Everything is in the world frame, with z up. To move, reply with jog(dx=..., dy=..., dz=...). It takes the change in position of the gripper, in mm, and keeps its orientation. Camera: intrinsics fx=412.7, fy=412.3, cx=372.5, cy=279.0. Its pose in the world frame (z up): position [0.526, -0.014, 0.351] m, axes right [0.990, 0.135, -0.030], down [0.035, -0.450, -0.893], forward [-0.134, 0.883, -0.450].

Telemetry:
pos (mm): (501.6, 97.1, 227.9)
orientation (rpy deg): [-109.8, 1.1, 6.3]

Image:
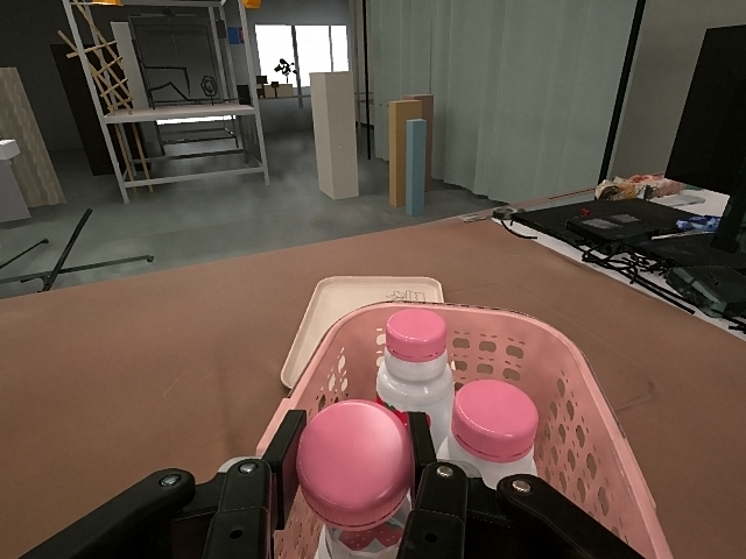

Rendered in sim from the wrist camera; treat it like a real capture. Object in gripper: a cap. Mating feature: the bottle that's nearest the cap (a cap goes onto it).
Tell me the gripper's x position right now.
501.6 mm
